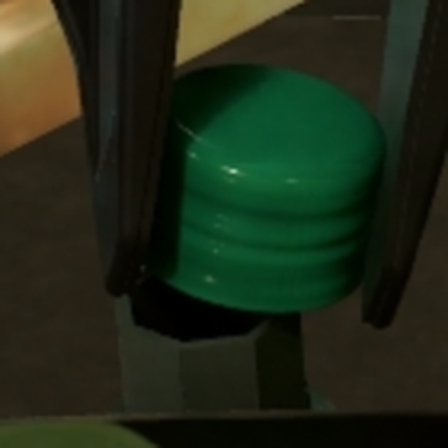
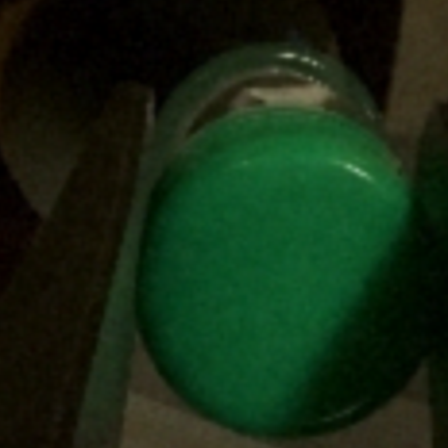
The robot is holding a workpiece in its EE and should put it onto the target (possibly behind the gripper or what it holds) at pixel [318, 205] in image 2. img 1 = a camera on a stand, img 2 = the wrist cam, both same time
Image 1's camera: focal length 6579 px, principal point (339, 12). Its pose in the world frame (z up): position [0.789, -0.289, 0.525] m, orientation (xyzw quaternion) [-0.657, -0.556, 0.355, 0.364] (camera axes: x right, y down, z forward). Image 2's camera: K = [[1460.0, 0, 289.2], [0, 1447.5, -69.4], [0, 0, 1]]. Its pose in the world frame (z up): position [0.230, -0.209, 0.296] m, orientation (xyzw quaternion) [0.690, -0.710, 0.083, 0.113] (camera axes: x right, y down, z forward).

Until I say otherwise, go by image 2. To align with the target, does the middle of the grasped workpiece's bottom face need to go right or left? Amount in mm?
4.6 mm right
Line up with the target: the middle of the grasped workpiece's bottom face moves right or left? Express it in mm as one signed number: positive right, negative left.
4.6
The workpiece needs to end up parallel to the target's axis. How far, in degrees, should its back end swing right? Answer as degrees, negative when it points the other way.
13.7
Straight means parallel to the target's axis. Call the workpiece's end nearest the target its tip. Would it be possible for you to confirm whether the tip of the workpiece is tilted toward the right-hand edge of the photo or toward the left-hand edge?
It is tilted toward the right-hand edge.
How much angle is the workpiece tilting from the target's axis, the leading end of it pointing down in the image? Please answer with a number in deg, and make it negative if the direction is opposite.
-0.1
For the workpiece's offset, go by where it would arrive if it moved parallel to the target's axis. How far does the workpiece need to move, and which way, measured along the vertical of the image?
2.3 mm toward the top
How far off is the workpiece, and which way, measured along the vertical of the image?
2.3 mm toward the bottom
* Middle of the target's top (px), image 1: (206, 299)
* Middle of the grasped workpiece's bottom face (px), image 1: (245, 251)
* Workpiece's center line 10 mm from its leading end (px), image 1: (261, 169)
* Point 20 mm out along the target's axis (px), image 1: (192, 134)
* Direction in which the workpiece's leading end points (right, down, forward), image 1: [-0.17, 0.88, 0.45]
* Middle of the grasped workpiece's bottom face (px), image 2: (282, 242)
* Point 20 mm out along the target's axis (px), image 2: (391, 258)
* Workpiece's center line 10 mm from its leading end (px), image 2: (286, 272)
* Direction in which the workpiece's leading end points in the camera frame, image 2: [-0.04, -0.04, 1.00]
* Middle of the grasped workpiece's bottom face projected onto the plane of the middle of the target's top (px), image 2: (271, 232)
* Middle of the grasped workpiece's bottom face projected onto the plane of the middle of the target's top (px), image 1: (248, 283)
